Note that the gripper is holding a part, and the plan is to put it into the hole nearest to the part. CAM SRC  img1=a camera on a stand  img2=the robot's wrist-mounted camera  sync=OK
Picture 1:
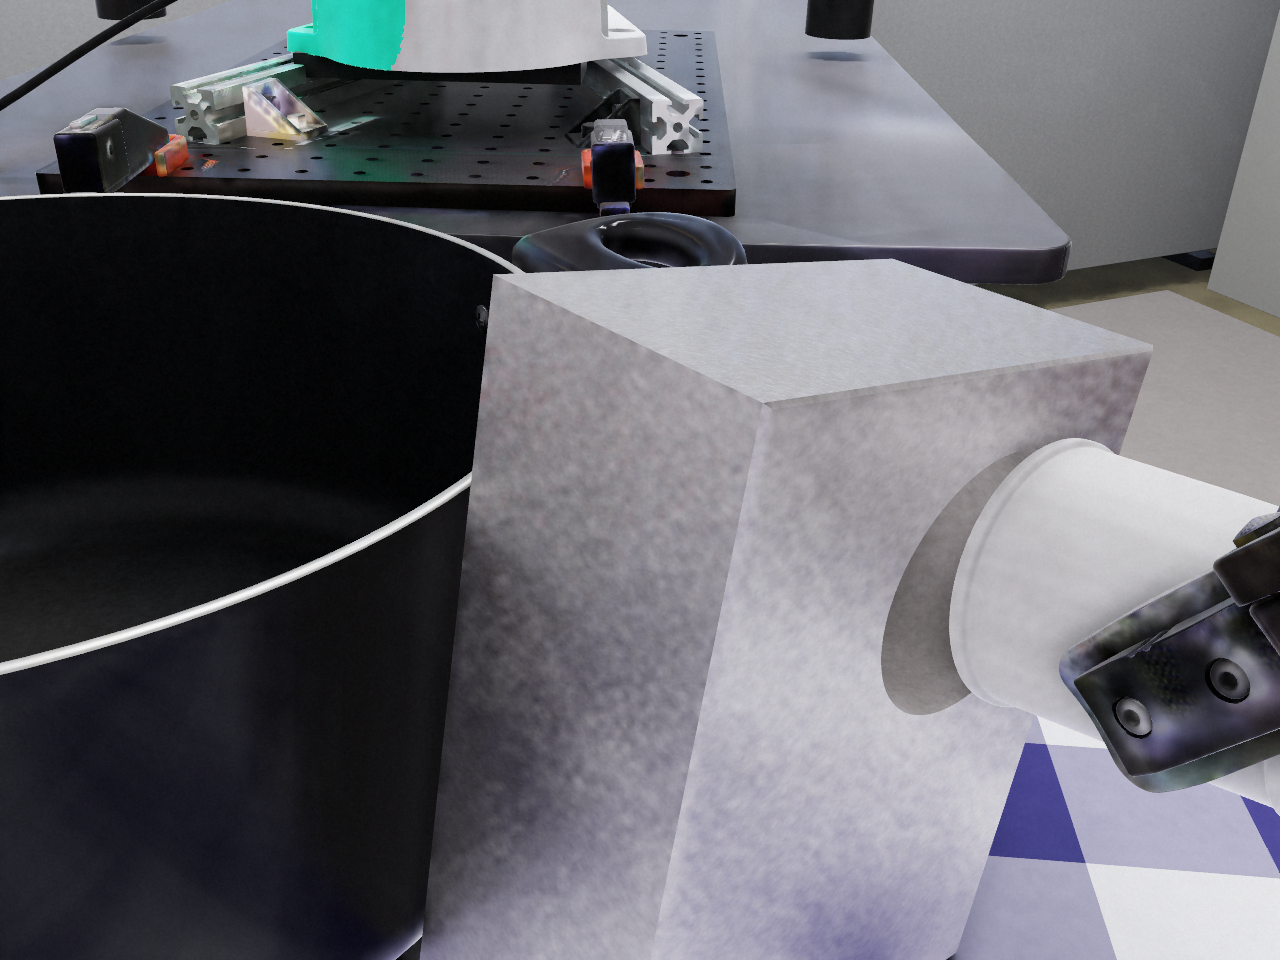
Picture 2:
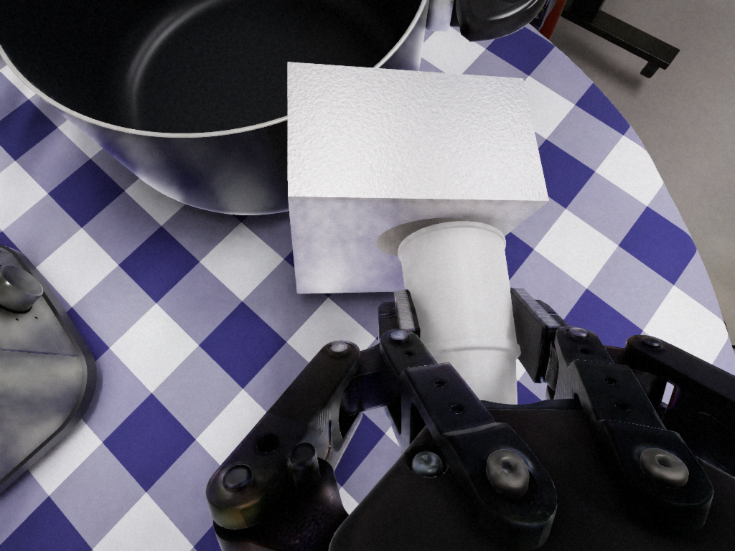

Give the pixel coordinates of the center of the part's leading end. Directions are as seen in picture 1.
x=1041, y=571

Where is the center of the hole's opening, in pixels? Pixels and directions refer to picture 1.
x=981, y=585

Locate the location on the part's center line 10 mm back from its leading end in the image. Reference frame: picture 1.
x=1097, y=592

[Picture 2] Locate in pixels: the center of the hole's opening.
x=429, y=239

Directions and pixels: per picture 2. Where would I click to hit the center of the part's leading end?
x=450, y=248

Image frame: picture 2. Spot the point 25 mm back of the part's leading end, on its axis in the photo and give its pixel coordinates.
x=457, y=301

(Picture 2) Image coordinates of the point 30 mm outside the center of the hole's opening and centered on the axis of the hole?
x=437, y=305

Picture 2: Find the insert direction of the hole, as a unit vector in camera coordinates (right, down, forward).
[-0.06, -0.96, 0.28]

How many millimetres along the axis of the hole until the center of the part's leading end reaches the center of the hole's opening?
5.2 mm

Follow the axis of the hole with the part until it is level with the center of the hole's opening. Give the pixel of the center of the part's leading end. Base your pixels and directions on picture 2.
x=449, y=237

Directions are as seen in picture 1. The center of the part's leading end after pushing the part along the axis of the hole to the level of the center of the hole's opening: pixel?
x=1013, y=558

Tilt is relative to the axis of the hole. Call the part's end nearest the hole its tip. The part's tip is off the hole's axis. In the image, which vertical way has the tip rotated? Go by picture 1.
Down

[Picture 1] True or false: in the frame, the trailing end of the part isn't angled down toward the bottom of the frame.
True

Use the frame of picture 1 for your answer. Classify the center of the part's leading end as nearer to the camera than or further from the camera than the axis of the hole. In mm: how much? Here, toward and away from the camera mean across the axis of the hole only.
5.7 mm further

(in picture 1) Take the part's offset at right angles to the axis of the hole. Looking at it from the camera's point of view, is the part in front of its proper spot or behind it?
behind

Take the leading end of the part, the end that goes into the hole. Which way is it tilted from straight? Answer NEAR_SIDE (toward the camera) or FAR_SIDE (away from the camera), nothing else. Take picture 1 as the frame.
FAR_SIDE

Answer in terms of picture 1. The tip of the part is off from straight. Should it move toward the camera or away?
toward

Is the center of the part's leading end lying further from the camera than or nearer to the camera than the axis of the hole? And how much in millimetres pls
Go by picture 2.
0.2 mm nearer

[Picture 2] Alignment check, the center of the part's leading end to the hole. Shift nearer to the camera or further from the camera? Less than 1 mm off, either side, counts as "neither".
neither

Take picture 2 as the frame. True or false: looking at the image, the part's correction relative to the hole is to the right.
False
